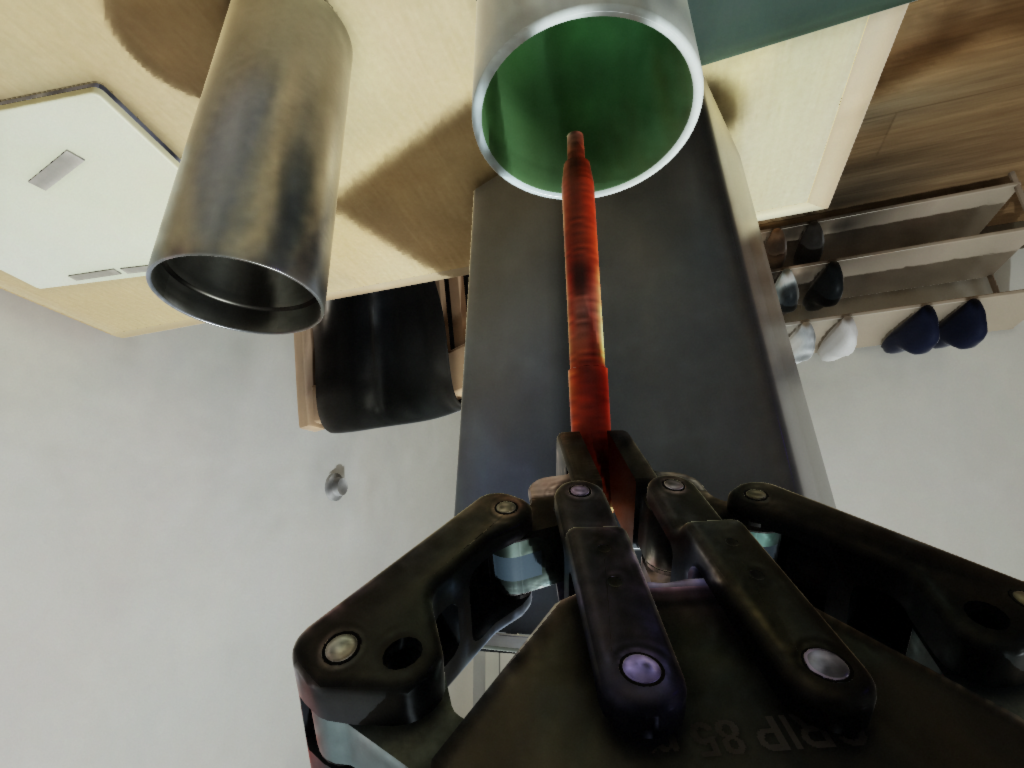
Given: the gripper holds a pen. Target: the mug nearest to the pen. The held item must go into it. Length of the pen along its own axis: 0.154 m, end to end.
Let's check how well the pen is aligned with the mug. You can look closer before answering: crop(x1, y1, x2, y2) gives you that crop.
crop(410, 0, 810, 400)
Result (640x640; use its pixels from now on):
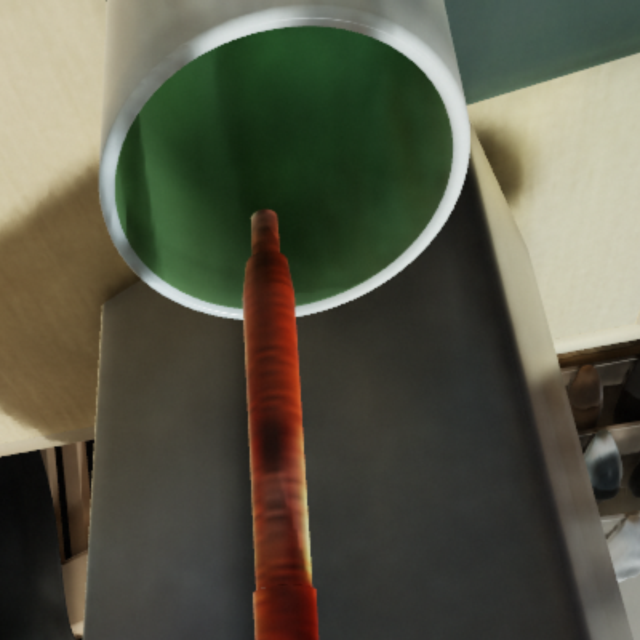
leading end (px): (264, 217)
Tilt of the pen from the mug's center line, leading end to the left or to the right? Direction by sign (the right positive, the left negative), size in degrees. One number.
1
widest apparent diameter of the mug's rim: 350 px
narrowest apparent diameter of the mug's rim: 278 px
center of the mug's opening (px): (280, 198)
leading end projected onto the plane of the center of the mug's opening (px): (263, 213)
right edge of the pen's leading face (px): (277, 215)
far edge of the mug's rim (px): (286, 312)
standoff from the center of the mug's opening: 1 mm
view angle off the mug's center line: 43°
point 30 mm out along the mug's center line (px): (287, 300)
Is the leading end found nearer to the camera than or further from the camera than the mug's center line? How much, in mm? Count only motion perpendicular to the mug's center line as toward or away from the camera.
further, 4 mm
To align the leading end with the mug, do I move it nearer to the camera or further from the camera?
nearer
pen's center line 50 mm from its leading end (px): (273, 410)
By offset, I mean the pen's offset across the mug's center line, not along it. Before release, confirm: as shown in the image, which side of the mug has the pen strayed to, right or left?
Left
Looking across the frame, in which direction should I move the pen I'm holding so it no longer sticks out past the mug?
To the right.
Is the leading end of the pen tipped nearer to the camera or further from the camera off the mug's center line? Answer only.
nearer
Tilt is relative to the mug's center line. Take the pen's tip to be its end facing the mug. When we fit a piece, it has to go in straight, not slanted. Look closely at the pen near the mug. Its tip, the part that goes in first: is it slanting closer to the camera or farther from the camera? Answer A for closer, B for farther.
A
